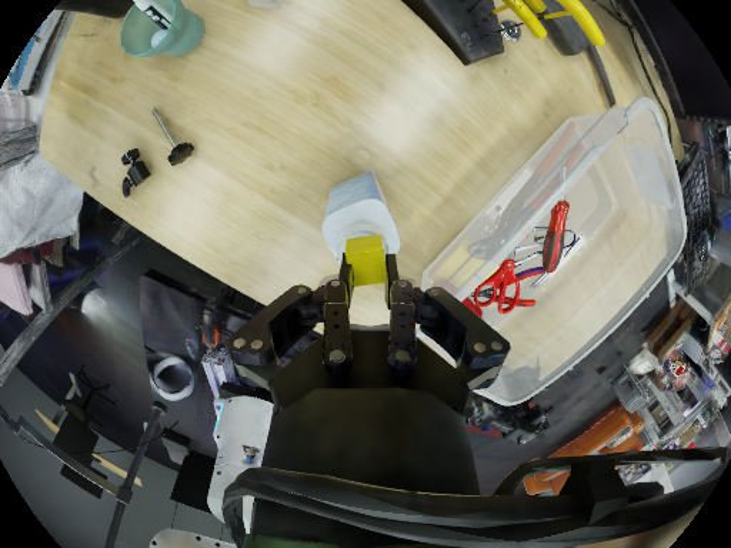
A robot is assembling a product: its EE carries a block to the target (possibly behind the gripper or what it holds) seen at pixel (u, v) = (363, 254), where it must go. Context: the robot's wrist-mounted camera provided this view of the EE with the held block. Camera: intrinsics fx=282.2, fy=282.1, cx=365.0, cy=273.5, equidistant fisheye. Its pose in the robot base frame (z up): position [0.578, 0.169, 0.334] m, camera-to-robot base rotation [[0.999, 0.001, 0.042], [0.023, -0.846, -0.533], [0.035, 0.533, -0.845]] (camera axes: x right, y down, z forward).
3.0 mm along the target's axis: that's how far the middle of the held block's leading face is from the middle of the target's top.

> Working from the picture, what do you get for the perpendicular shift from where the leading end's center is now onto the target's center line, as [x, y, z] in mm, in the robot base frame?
[-1.6, -3.9, 0.0]

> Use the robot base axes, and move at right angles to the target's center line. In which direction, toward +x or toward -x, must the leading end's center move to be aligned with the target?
-x

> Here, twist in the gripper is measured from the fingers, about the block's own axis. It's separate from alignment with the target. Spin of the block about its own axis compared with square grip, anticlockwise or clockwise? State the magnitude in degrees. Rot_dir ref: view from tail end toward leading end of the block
8 degrees anticlockwise

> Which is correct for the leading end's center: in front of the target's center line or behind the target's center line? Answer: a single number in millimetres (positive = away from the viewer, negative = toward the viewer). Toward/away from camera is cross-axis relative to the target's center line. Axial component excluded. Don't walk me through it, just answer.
-4

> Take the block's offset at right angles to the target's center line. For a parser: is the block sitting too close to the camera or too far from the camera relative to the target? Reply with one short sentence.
It is too close to the camera.

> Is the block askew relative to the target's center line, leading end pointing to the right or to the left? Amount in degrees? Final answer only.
0 degrees

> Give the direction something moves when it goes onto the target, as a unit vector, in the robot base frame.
[0.00, 0.00, -1.00]

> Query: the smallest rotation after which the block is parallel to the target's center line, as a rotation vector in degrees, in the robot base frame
[1, 0, 0]
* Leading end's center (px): [365, 251]
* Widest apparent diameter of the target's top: 52 px
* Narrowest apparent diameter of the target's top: 46 px
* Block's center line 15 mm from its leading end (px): [366, 261]
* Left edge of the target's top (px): [337, 256]
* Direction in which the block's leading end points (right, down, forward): [-0.03, -0.52, 0.85]
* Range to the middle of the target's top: 21.2 cm
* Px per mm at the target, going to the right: 1.3
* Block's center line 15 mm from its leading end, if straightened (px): [366, 261]
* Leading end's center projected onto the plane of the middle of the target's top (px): [365, 249]
